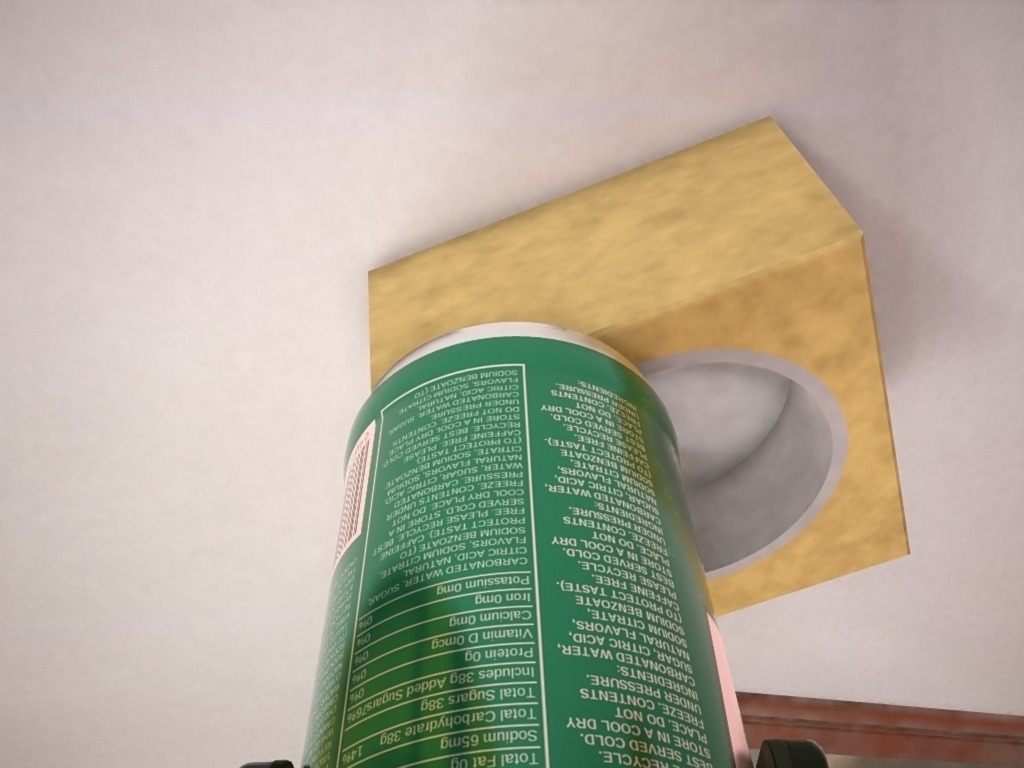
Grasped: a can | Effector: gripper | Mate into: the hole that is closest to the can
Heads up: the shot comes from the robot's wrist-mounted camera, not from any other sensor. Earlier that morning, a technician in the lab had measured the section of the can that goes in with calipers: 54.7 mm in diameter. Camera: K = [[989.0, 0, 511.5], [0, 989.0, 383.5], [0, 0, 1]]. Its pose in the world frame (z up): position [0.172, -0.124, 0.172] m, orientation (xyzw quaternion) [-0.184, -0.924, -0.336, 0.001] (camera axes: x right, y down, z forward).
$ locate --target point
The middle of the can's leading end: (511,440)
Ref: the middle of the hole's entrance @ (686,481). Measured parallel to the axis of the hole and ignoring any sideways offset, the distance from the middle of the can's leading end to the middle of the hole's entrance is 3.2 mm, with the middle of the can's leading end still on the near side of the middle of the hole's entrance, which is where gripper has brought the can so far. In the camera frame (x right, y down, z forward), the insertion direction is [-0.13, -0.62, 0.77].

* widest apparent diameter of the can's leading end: 305 px
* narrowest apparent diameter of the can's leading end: 219 px
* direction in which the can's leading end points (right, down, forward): [-0.03, -0.65, 0.76]

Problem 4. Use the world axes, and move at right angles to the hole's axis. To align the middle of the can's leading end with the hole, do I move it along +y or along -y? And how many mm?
+y, 27 mm

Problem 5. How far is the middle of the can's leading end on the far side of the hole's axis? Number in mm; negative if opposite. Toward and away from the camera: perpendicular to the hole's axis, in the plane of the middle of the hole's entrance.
-25

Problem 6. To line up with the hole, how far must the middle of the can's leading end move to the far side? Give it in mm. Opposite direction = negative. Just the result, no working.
25

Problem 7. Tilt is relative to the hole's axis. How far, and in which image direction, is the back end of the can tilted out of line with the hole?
6° to the left

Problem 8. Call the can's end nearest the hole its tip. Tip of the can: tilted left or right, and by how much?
Right by 6°
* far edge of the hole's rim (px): (706,572)
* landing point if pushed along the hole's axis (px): (509,427)

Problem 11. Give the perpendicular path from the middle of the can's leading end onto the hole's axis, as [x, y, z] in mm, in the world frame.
[-25.5, 27.2, 0.0]

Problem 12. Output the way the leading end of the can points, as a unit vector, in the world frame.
[-0.11, 0.00, -0.99]

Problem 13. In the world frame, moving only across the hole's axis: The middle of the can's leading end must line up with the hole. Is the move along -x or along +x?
-x

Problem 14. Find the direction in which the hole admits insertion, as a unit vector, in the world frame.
[0.00, 0.00, -1.00]

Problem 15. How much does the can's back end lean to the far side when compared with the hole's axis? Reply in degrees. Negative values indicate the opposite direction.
1
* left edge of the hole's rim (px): (543,521)
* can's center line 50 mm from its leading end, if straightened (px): (559,694)
